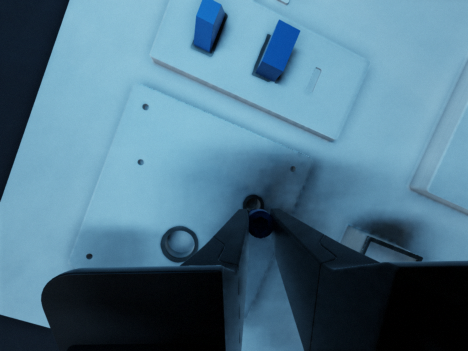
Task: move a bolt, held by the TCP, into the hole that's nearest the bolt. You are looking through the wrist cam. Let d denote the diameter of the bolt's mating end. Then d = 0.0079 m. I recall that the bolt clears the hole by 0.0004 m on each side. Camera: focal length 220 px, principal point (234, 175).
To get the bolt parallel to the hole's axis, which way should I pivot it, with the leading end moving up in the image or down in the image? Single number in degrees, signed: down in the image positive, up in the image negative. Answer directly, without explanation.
-8.0
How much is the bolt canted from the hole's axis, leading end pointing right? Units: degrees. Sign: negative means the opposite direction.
6.0
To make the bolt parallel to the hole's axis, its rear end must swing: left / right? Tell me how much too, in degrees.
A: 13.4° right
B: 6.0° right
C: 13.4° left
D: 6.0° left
B
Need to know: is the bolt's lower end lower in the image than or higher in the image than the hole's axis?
Lower
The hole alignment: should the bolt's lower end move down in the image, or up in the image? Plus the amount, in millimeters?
4.6 mm up
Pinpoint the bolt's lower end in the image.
(255, 215)
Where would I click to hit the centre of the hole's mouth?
(253, 205)
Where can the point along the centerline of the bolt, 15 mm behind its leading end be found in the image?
(257, 219)
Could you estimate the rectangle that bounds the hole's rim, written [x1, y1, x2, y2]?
[246, 198, 260, 212]
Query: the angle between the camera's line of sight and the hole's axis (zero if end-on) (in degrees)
17.3
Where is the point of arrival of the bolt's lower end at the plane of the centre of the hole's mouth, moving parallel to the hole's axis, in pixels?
(253, 212)
